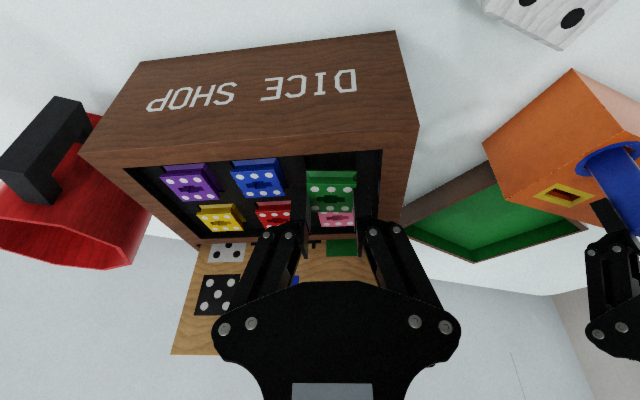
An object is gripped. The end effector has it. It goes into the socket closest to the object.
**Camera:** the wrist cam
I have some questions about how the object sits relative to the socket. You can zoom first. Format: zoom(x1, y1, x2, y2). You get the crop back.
zoom(280, 120, 380, 220)
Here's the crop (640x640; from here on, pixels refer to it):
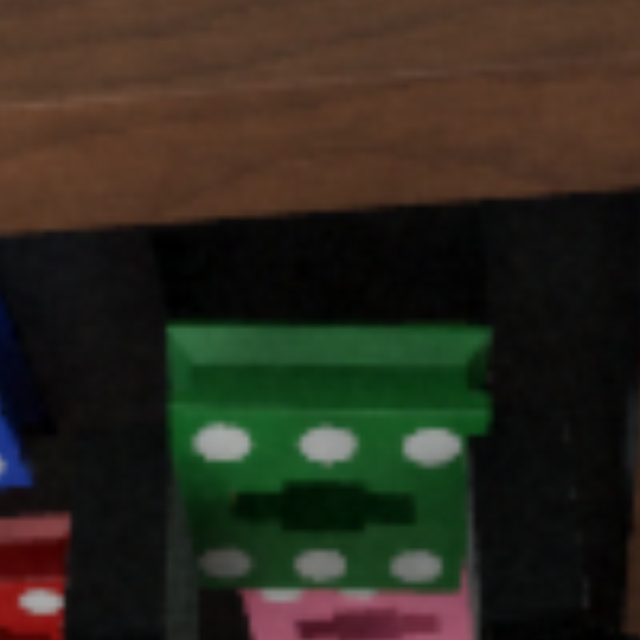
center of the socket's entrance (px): (329, 325)
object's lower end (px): (323, 406)
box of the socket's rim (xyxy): [145, 204, 491, 427]
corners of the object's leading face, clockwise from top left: (178, 306), (479, 311), (452, 494), (186, 489)
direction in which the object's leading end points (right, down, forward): [0.02, -0.80, 0.60]
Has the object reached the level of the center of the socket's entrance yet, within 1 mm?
no
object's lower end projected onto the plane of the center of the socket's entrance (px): (323, 324)
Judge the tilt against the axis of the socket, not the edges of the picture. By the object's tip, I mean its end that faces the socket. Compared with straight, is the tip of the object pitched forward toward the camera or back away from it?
The tip is pitched back away from the camera.
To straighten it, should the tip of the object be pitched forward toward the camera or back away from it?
The tip should be pitched forward toward the camera.
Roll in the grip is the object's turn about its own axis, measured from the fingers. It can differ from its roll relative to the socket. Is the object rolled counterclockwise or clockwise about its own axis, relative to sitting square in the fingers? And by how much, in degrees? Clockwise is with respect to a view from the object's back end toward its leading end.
clockwise, 6°
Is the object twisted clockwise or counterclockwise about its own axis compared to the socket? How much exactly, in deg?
clockwise, 8°
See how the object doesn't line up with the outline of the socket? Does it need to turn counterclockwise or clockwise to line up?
counterclockwise
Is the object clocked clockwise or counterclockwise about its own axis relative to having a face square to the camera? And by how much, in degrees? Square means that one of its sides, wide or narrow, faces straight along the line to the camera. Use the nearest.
clockwise, 2°
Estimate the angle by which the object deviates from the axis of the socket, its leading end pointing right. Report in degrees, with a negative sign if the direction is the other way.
0
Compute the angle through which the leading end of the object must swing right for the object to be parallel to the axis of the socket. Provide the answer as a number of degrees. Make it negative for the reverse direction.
0
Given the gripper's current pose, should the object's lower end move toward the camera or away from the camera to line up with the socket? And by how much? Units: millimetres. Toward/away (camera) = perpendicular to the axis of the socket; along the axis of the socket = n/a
away, 0.1 mm
